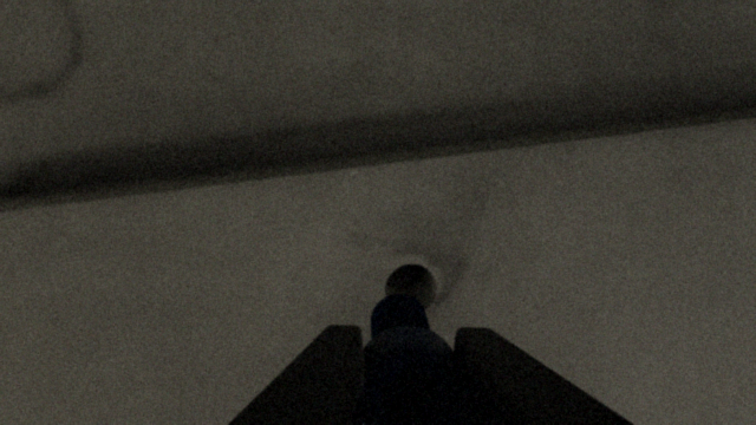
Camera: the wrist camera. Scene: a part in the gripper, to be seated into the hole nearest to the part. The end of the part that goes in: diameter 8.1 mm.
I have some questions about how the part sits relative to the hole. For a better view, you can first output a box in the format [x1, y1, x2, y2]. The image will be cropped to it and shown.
[250, 145, 530, 425]
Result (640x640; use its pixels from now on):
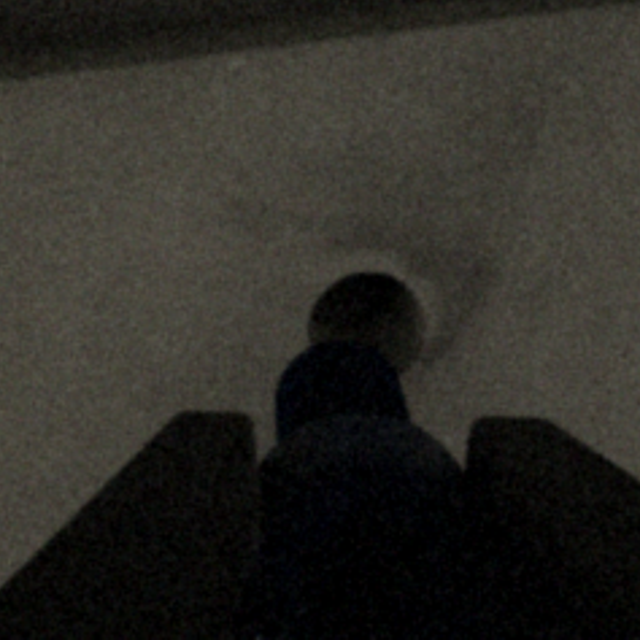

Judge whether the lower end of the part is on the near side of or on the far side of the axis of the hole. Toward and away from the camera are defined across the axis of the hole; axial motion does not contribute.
Near side

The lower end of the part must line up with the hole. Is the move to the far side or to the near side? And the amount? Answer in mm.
5.3 mm to the far side

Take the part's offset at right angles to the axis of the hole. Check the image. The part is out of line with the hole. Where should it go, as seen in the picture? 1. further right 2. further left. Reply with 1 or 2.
1

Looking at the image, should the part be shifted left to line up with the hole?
No

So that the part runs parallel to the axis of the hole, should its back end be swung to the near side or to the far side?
Far side

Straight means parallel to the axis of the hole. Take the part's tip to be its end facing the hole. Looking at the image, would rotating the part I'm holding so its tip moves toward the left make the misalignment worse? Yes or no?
No

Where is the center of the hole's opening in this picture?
(367, 329)

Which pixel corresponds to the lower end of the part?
(338, 397)

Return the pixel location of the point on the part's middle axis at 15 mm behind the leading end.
(351, 485)

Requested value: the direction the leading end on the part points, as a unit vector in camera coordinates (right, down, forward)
[-0.03, -0.21, 0.98]

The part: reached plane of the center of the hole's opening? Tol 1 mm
No

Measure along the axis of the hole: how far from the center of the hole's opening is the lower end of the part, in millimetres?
25.6 mm

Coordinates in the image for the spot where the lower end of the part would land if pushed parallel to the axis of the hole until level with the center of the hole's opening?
(301, 283)

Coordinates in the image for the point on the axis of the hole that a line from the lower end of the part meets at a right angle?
(416, 451)

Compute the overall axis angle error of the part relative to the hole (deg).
3
